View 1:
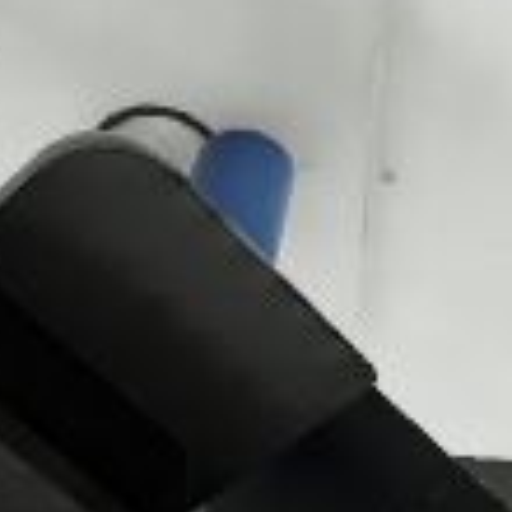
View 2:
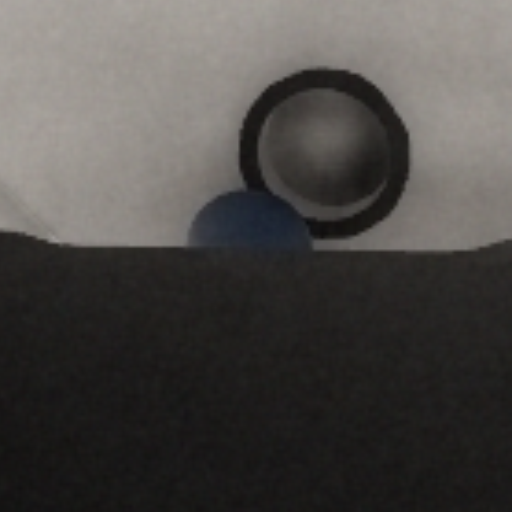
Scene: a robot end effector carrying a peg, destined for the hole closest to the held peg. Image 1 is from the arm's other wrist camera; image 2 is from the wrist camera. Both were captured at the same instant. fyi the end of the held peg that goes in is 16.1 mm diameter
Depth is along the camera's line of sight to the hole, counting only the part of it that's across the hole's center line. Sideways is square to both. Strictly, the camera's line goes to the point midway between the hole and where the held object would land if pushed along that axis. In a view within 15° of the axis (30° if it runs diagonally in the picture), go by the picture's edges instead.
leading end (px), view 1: (245, 169)
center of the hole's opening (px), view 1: (158, 154)
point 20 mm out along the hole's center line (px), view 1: (137, 249)
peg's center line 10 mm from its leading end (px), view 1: (234, 207)
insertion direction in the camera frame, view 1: [0.10, -0.79, 0.60]
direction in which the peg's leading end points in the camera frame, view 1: [0.15, -0.67, 0.73]
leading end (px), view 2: (249, 248)
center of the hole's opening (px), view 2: (323, 155)
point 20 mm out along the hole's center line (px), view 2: (301, 194)
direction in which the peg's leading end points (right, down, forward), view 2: [0.06, -0.18, 0.98]
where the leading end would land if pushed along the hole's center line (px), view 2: (253, 240)
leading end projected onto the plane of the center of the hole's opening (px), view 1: (247, 153)
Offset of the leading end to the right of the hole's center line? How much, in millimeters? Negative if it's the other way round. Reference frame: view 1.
+14.0
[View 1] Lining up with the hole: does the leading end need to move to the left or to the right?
left
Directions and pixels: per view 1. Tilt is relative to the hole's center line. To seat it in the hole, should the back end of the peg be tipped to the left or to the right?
right
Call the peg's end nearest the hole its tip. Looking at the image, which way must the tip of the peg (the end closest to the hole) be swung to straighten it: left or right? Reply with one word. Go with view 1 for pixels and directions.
left
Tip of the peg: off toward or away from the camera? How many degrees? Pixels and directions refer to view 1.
Away, 9°
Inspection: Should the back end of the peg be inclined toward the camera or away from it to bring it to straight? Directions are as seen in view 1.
The back end should be inclined 9° away from the camera.
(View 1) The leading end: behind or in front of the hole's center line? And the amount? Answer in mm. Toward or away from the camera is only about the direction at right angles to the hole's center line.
4.1 mm in front
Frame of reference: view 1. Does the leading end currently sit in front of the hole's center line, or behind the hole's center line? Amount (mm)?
4.1 mm in front
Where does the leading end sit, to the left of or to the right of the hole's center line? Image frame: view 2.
left
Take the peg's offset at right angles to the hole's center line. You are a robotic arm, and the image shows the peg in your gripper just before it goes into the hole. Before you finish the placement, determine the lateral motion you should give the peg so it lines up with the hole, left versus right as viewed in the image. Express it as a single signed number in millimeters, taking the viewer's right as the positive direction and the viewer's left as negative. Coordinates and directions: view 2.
+2.2 mm
